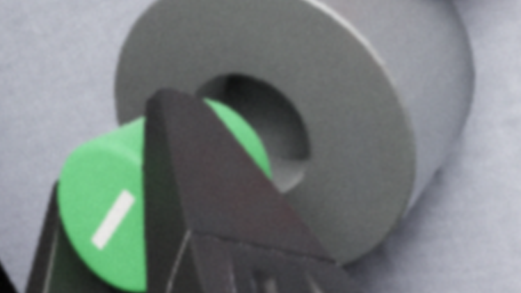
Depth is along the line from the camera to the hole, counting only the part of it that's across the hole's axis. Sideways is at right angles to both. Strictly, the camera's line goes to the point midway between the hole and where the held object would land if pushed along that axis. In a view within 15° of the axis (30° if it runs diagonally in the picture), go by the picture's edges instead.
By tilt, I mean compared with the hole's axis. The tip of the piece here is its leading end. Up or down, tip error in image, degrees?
Down 8°
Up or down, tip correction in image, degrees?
Up 8°
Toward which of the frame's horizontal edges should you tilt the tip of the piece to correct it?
Toward the top edge
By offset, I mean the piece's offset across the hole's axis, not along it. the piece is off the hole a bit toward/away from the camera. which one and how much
toward, 4.9 mm
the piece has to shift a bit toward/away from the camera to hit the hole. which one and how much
away, 4.9 mm
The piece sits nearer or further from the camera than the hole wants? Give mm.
Nearer, 4.9 mm.
